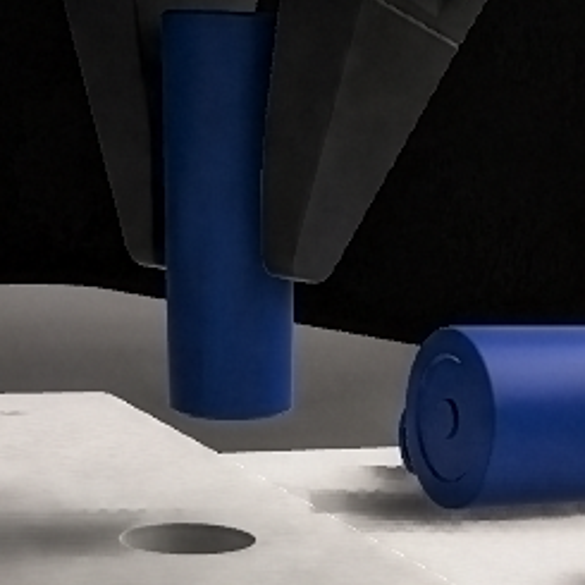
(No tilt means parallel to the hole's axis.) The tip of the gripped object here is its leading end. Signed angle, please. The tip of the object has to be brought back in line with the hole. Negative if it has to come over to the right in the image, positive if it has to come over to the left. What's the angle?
2°
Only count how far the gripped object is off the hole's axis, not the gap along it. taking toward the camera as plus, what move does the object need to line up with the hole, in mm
+8 mm
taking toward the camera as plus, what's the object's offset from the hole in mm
-8 mm
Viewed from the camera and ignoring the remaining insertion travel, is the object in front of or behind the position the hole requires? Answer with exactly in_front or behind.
behind
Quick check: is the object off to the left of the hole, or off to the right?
It's off to the right.
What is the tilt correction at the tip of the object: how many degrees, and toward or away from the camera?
2° toward the camera
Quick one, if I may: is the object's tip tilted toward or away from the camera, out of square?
Away
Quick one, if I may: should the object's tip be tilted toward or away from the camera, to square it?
Toward
